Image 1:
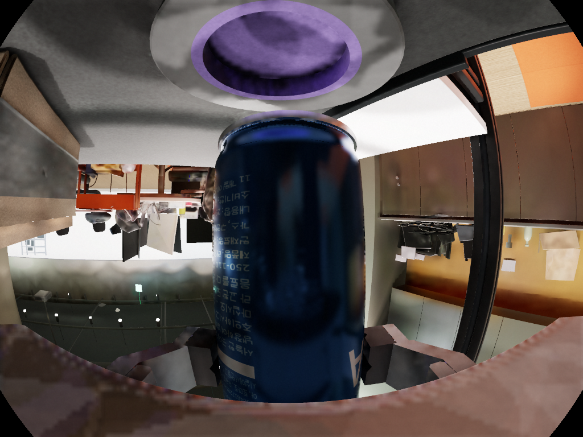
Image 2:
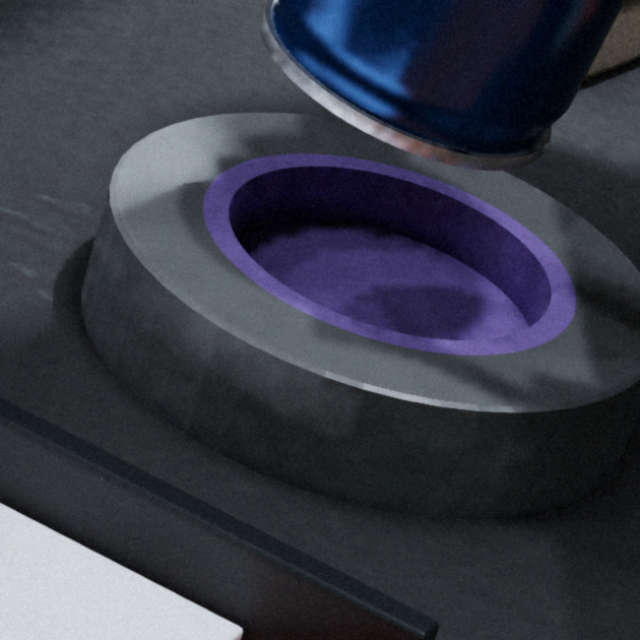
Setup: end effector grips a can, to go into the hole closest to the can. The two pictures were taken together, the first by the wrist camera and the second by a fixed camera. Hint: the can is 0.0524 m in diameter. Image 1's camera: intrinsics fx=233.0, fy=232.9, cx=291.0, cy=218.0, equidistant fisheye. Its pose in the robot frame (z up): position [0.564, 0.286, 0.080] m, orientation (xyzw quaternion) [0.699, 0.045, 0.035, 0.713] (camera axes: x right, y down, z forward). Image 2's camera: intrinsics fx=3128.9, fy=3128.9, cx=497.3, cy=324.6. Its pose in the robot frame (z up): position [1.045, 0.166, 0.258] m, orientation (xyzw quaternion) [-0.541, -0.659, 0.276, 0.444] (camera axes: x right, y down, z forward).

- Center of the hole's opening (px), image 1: [275, 63]
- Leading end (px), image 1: [287, 146]
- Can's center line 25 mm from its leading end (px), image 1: [288, 211]
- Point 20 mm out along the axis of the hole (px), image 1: [273, 106]
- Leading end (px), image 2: [403, 80]
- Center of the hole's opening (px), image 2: [391, 250]
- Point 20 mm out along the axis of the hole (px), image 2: [423, 148]
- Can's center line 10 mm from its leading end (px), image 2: [428, 30]
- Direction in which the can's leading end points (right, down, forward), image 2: [-0.42, 0.79, 0.44]
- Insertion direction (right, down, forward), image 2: [-0.29, 0.84, 0.45]
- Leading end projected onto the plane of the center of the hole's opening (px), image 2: [349, 254]
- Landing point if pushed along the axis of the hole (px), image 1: [289, 73]

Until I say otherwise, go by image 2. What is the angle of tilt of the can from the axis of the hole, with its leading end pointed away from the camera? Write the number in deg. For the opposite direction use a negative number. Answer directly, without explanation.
0

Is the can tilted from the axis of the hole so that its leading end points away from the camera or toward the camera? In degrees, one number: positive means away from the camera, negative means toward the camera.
0

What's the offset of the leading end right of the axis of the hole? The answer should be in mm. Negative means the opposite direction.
-7

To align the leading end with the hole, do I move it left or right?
Right

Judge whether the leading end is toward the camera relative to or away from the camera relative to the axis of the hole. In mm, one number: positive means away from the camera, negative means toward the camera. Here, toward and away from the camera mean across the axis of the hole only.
-6

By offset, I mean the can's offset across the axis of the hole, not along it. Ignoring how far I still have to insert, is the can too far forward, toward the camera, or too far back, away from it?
It's too far forward.

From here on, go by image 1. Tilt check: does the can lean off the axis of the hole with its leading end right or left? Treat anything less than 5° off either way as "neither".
neither
